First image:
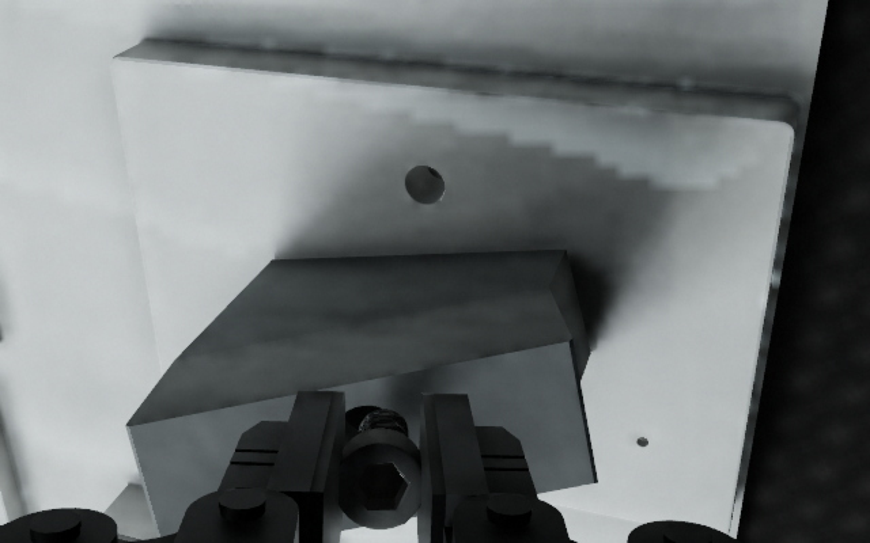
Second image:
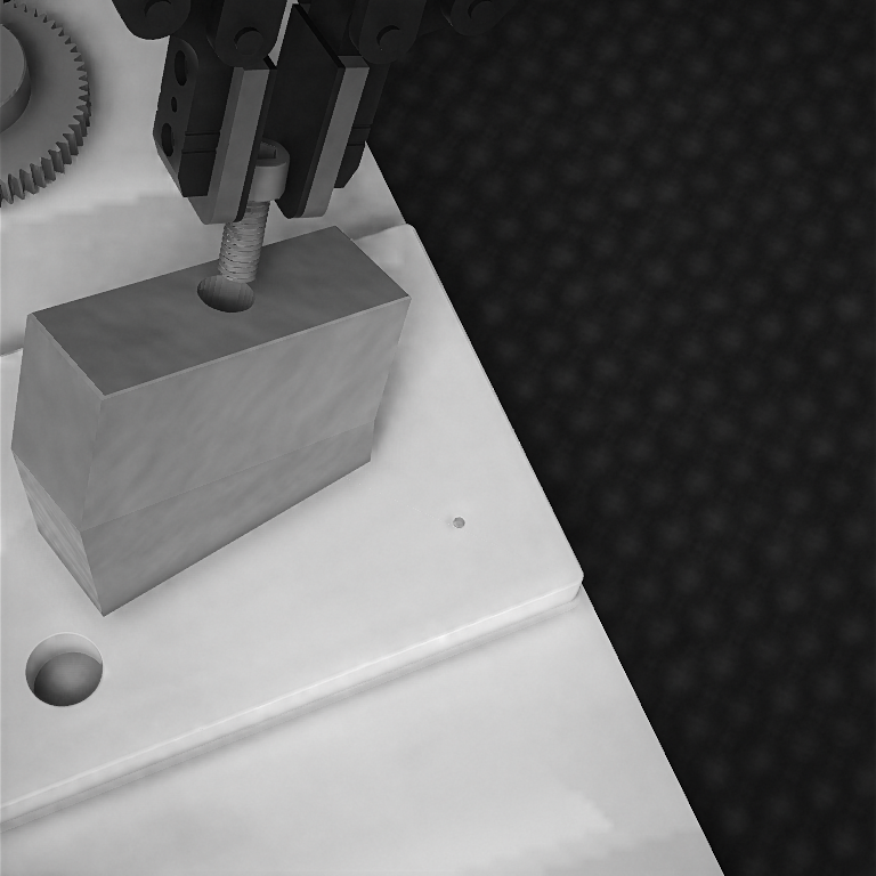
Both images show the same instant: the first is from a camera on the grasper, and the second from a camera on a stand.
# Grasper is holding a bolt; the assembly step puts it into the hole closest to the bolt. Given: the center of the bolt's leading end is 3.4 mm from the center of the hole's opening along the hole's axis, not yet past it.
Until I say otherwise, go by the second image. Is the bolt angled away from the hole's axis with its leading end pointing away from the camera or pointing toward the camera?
Toward
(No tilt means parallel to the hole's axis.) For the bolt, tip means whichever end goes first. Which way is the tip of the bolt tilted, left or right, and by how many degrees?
Right, 2 degrees
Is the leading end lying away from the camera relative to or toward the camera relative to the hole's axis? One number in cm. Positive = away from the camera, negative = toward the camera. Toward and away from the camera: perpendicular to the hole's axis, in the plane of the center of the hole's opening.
0.36
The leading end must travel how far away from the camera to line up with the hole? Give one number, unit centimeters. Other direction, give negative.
-0.36
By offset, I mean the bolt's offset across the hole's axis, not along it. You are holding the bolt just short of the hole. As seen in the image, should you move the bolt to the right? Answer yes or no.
No
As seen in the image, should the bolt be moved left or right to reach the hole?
Left
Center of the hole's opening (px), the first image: x=367, y=438
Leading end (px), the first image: x=383, y=432
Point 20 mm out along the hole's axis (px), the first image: x=360, y=488
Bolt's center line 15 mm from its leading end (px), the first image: x=381, y=459
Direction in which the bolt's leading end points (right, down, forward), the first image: [-0.03, -0.12, 0.99]
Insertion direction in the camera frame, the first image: [-0.01, -0.23, 0.97]
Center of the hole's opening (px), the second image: x=226, y=293
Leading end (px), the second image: x=237, y=272
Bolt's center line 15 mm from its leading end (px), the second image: x=247, y=208
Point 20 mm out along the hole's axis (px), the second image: x=243, y=215
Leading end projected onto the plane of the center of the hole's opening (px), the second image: x=234, y=284
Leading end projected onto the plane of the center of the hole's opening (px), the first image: x=384, y=424
